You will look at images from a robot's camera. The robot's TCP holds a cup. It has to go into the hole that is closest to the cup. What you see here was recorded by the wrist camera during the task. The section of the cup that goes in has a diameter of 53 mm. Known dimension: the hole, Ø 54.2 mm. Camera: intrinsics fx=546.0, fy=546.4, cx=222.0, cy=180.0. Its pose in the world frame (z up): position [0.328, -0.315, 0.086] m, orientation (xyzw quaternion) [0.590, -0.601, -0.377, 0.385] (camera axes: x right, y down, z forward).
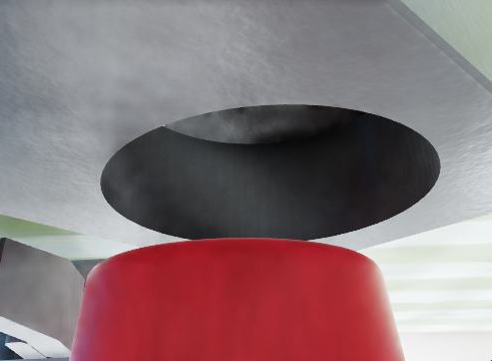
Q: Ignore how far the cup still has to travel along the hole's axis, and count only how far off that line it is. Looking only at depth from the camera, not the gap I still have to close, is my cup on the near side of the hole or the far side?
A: It's on the far side.

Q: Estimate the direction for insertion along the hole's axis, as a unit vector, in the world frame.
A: [0.00, 0.00, -1.00]

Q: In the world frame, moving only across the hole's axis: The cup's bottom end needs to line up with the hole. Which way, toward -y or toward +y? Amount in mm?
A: 6 mm -y

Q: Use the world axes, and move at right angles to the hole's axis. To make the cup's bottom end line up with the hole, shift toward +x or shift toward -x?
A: +x

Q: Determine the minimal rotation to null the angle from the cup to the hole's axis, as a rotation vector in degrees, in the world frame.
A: [0, 3, 0]

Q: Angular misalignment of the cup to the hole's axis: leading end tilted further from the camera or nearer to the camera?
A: nearer

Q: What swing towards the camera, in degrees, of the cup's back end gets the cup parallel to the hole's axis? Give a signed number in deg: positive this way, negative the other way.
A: +3

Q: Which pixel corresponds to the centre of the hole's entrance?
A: [267, 193]

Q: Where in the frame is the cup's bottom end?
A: [233, 272]

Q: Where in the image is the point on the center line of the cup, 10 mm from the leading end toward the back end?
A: [235, 335]

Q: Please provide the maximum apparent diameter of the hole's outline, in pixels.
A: 341

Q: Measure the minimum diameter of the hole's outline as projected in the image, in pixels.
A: 139

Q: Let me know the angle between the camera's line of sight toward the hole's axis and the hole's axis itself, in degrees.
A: 67

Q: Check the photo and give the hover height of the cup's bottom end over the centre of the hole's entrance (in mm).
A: 12

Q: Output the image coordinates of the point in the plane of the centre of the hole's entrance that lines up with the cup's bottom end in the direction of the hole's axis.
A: [231, 206]

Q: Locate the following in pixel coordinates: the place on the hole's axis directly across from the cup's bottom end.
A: [271, 262]

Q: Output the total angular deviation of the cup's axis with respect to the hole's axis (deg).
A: 3
